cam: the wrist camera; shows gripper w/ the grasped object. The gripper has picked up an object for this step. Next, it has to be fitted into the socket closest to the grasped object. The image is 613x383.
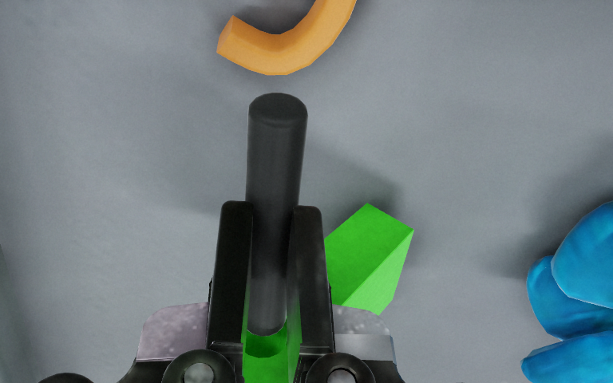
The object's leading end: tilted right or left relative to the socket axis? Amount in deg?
Right, 1 deg
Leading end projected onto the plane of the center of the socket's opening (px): [262, 328]
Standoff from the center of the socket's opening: 3 mm
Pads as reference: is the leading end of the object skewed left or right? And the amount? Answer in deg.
0 deg
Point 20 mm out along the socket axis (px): [266, 287]
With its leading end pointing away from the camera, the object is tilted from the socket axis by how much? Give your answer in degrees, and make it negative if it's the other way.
-1
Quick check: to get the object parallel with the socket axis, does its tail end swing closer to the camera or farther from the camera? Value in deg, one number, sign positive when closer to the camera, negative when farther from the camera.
+1
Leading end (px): [263, 321]
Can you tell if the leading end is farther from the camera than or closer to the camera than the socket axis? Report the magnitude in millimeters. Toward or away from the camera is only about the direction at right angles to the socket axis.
Farther, 2 mm
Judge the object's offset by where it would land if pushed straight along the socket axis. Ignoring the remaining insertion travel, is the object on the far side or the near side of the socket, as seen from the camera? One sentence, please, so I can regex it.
It is on the far side.
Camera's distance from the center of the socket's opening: 16.4 cm
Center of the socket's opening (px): [262, 335]
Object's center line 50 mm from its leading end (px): [273, 175]
